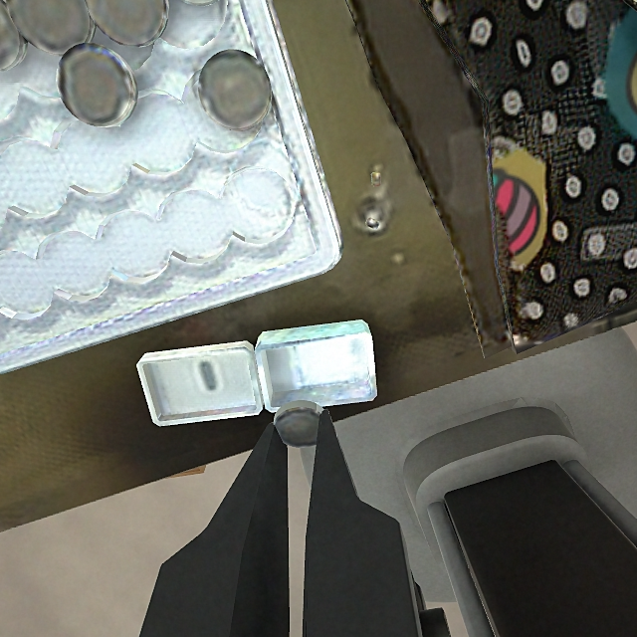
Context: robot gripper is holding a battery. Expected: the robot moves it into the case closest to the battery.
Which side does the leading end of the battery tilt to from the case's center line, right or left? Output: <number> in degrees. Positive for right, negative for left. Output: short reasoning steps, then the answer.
Leading end at [301, 418]
10 mm back along its center line: [300, 455]
If it were straight, that would be at [300, 447]
The difference has a component of 0.3 px left
At about 5.27 px/mm, that's 0.3 / 5.27 = 0.1 mm
Its back end leans asin(0.1 / 10) = 1° that way, so its leading end points right
=> 1

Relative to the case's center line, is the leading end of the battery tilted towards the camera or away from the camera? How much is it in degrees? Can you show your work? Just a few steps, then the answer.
If it were straight, the battery would be seen about 32° from end-on
It's seen about 44° from end-on
Its back end leans 44 - 32 = 12° away from the camera, so its leading end points towards the camera
=> towards, 12°

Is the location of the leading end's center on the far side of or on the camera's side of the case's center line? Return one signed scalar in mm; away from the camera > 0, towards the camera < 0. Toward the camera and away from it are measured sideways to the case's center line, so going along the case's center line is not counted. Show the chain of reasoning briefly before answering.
Leading end at [301, 418], case at [317, 373]
Gap along the axis ≈ 13.1 mm
Pushed straight in, it lands at [302, 388]
Its miss has a component of 14.4 px away from the camera
Scale that way ≈ 3.78 px/mm
Offset = 14.4 / 3.78 = 3.8 mm
=> 3.8
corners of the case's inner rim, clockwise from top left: [259, 350], [366, 337], [372, 396], [270, 408]
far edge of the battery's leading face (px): [301, 437]
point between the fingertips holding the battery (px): [303, 418]
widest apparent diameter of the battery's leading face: 55 px
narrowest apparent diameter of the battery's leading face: 40 px
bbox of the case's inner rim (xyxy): [259, 337, 372, 408]
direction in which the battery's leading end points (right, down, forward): [-0.01, -0.52, 0.85]
